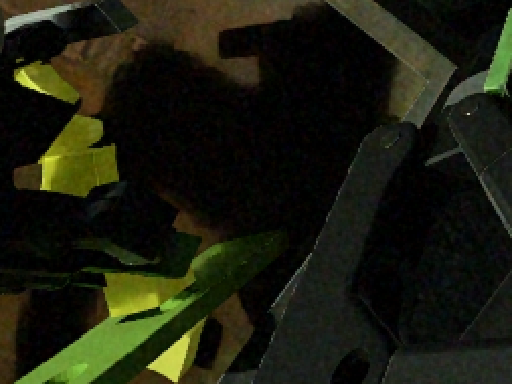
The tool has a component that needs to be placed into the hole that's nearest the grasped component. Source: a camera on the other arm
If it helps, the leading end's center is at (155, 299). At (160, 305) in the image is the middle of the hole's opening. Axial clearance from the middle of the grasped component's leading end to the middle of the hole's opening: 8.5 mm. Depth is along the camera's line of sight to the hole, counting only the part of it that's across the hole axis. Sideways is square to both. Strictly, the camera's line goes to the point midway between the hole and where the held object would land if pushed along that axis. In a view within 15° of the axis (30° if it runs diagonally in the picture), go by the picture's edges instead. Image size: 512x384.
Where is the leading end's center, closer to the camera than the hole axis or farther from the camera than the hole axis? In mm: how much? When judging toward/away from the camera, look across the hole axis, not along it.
Hard to tell from this view: somewhere between 15.0 mm closer and 1.0 mm farther. I'd look again from closer, or from another side.
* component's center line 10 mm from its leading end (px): (151, 285)
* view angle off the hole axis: 71°
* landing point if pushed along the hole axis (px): (158, 312)
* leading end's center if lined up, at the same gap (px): (157, 293)
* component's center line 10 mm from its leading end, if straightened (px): (153, 284)
